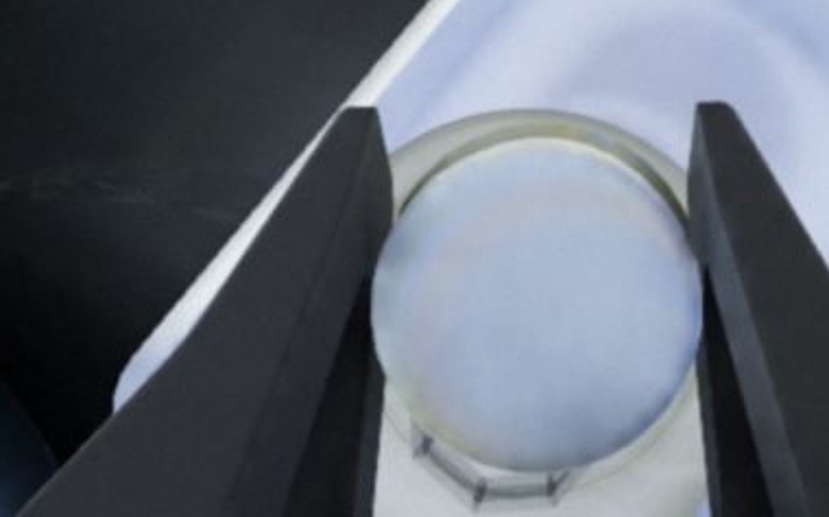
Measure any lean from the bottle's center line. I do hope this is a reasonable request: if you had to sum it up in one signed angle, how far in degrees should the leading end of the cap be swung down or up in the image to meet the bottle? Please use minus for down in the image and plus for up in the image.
-6.0°
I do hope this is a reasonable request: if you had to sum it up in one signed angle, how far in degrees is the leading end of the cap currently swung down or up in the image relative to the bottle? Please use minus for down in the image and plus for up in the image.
+6.0°
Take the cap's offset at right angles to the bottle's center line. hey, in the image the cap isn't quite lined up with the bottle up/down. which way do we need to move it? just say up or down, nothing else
down
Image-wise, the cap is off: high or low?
High
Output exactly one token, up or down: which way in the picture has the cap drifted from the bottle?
up
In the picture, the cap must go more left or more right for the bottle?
More left
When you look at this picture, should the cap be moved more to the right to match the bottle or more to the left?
left
